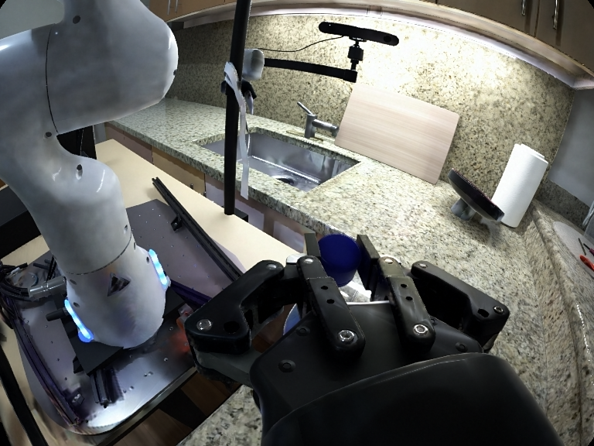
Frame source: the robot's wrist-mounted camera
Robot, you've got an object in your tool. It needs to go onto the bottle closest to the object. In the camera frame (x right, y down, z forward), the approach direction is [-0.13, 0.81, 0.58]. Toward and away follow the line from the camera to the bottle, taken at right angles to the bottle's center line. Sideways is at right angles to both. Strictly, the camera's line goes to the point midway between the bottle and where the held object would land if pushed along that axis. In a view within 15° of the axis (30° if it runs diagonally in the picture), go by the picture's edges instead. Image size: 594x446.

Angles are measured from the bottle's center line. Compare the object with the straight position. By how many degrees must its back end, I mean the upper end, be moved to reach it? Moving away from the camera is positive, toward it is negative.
+12°
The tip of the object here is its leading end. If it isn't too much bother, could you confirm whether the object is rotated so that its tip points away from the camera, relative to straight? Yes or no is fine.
Yes
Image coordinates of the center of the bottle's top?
[341, 287]
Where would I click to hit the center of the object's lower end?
[333, 268]
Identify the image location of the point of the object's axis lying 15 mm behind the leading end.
[337, 256]
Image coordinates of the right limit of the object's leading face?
[354, 275]
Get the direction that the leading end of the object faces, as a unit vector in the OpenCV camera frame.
[-0.04, 0.69, 0.73]
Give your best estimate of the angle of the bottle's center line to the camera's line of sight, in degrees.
43
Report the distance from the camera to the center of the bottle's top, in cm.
18.4 cm
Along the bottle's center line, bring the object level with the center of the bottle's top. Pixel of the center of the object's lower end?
[329, 281]
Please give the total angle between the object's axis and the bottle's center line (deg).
12
